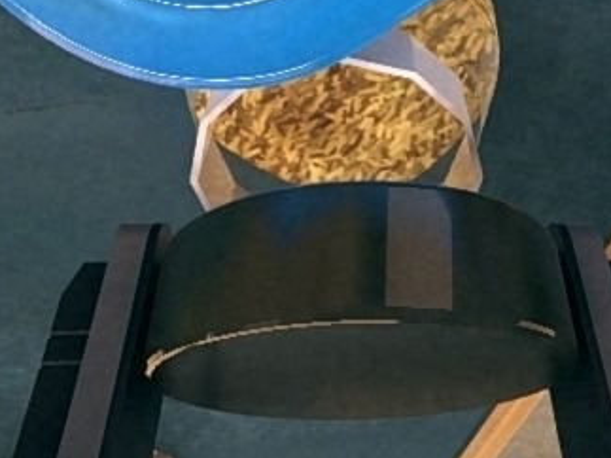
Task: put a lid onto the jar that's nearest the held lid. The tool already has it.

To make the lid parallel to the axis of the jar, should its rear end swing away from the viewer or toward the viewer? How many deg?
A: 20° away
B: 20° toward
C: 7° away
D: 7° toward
B
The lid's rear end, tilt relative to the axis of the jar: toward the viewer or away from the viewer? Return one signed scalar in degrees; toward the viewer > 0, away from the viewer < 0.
-20
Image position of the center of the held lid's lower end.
[361, 266]
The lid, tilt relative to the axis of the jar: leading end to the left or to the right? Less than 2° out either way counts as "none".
none
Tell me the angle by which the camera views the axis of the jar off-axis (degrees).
42°
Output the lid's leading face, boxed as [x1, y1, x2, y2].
[165, 176, 554, 322]
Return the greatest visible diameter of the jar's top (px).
290 px
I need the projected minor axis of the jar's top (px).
219 px
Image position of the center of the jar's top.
[337, 179]
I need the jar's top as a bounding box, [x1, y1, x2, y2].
[191, 57, 481, 277]
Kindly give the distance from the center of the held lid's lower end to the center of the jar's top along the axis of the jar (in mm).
21.6 mm
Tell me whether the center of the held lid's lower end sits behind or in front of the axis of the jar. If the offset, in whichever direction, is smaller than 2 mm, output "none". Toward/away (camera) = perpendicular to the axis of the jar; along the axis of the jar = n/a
none
